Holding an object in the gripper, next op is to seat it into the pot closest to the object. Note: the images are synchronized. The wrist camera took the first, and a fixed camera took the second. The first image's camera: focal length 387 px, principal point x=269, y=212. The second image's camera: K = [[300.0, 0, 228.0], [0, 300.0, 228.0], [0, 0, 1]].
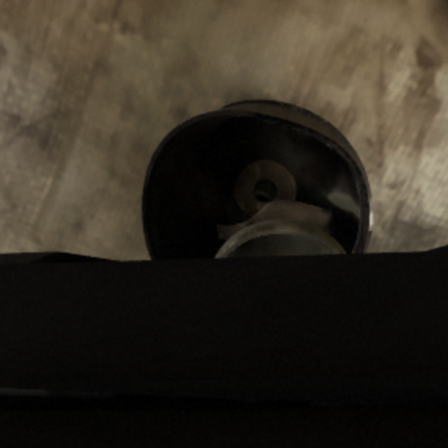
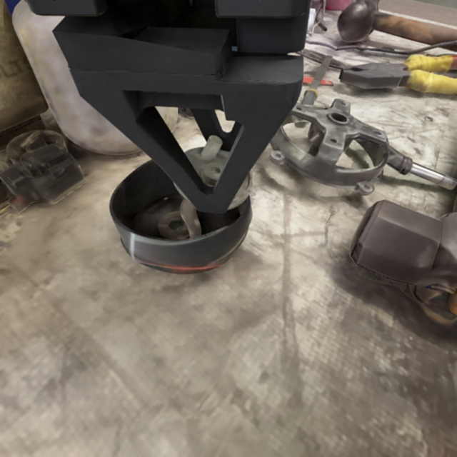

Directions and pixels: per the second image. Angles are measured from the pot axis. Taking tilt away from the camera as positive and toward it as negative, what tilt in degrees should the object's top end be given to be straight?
+4°
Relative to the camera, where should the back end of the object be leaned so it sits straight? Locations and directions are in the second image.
Away from the camera
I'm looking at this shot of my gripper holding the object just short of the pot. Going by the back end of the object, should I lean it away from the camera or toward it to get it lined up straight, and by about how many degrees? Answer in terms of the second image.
Away from the camera, 4°
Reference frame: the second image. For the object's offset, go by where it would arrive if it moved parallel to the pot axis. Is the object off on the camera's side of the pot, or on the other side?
the other side
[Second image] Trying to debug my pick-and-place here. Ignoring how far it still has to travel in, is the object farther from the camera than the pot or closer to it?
Farther
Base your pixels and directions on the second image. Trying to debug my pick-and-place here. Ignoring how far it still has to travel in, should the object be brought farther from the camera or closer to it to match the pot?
Closer
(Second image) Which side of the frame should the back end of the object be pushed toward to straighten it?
Left
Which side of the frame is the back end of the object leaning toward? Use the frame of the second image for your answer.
Right
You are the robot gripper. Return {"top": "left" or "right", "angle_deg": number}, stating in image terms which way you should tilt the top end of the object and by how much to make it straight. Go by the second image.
{"top": "left", "angle_deg": 9}
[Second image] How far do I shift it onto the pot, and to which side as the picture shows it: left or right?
17.6 mm to the left
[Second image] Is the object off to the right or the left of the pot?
It's off to the right.
